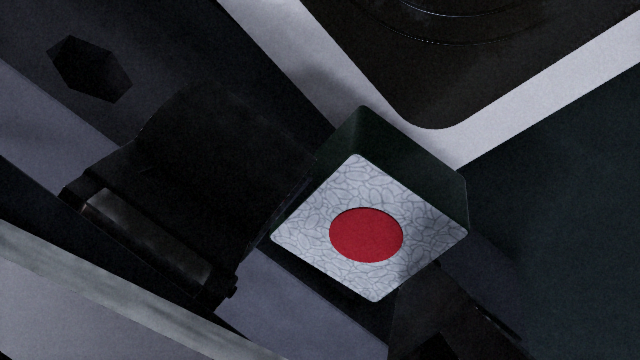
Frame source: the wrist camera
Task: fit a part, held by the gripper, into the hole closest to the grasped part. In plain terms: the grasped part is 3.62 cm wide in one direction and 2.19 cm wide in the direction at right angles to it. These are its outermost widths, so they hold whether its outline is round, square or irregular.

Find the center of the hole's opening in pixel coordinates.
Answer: (310, 237)
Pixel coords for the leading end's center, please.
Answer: (326, 245)
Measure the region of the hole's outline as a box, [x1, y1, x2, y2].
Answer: [249, 176, 362, 302]
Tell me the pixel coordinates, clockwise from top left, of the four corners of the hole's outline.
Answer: (269, 176), (362, 249), (353, 302), (249, 223)
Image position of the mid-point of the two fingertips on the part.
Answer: (354, 233)
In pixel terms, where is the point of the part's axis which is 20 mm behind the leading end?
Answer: (372, 204)
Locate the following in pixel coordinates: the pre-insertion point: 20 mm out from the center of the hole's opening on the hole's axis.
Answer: (357, 198)
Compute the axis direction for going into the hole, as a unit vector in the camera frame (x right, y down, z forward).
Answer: [-0.64, 0.57, 0.51]
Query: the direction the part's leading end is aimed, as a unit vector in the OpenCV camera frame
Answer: [-0.59, 0.59, 0.56]
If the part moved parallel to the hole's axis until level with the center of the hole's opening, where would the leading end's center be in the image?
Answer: (316, 253)
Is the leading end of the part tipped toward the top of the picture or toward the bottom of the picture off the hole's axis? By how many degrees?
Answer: down, 2.3 degrees
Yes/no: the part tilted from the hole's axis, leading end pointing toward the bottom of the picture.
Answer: yes
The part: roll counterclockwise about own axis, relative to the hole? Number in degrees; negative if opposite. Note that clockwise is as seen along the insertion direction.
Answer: 3.7
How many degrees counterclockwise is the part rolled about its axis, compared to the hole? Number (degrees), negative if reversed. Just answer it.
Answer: 3.7
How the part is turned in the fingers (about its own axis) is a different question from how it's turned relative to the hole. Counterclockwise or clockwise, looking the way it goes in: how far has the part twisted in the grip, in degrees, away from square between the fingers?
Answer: counterclockwise, 10.0 degrees
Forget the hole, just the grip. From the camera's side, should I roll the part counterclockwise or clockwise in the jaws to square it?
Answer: clockwise
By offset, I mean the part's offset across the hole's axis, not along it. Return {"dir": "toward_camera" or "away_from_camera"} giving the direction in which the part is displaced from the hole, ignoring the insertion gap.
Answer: {"dir": "toward_camera"}
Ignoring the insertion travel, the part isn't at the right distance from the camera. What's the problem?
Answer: It's too close to the camera.
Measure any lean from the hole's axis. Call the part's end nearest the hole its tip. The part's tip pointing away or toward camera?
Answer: away
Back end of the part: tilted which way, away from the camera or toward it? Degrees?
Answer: Toward the camera, 3.2°
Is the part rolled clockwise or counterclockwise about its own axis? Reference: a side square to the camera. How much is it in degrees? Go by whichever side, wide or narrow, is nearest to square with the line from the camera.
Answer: counterclockwise, 25.8 degrees
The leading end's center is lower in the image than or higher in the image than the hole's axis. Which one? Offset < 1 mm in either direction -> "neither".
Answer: lower
